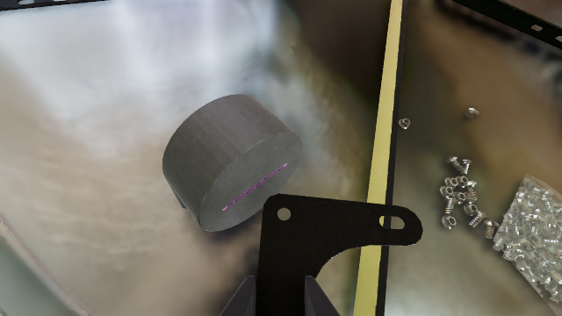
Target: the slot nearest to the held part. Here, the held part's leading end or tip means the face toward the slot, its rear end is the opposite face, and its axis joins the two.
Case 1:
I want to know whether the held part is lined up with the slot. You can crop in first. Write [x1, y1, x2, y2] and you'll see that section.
[200, 106, 410, 316]
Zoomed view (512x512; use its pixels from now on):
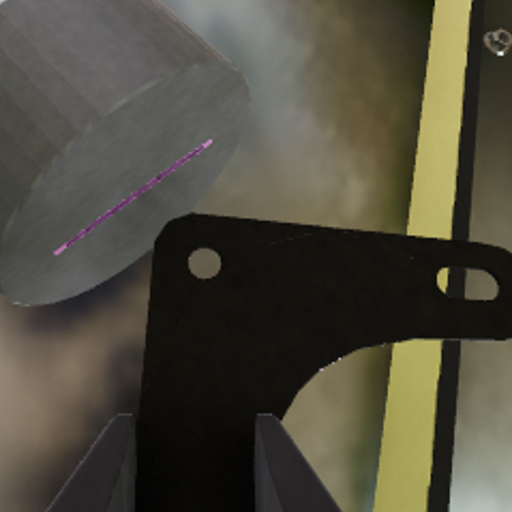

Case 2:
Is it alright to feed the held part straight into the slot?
Yes. It's lined up and straight, so push it straight in.
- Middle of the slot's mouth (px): (138, 192)
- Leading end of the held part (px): (167, 221)
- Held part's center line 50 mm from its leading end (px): (353, 429)
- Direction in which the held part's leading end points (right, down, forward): [-0.65, -0.64, 0.40]
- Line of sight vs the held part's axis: 70.6°

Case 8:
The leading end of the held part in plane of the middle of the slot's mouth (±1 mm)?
No
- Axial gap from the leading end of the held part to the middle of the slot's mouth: 9 mm
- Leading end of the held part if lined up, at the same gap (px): (167, 223)
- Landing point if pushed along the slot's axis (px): (139, 190)
